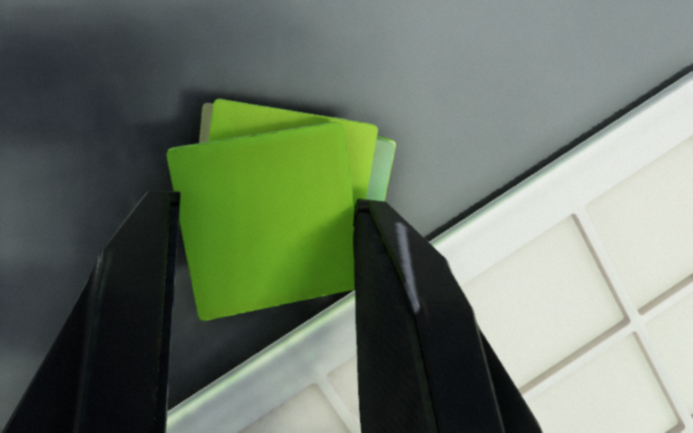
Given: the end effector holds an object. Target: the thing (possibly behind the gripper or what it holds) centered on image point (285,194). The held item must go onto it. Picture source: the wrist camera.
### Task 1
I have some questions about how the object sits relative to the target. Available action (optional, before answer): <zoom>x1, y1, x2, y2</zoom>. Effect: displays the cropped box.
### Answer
<zoom>110, 70, 450, 410</zoom>
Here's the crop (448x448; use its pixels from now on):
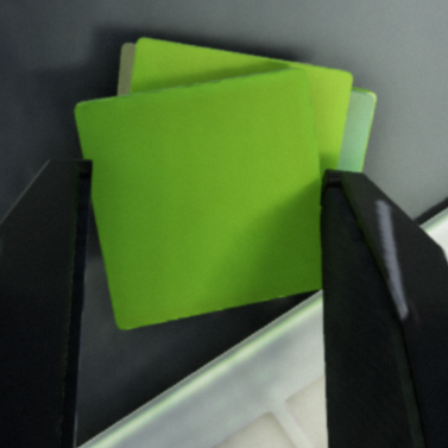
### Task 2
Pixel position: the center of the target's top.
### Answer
(231, 163)
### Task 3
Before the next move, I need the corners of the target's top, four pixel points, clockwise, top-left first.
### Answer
(136, 36), (355, 71), (318, 279), (107, 255)
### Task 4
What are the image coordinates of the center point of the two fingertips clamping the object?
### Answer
(213, 183)
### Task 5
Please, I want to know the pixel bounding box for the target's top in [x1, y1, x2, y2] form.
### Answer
[107, 36, 355, 279]
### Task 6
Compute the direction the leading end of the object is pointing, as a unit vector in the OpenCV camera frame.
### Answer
[-0.22, -0.16, 0.96]
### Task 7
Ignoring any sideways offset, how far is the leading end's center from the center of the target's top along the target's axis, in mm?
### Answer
Can't tell exactly from nearly end-on: about 0 to 7 mm. A side view would settle it.
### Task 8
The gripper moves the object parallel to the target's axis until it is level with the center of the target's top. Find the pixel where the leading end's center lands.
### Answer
(206, 187)
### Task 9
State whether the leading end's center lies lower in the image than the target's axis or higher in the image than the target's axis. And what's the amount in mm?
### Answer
3.0 mm lower
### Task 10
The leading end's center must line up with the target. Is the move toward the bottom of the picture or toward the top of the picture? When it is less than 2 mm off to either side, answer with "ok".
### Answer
up
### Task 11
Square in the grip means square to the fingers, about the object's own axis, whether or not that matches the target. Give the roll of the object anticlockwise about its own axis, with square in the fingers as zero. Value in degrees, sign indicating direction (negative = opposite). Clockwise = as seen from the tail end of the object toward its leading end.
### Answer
15
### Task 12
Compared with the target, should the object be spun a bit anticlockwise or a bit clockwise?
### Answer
clockwise
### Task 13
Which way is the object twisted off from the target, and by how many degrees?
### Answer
Counterclockwise, 18°
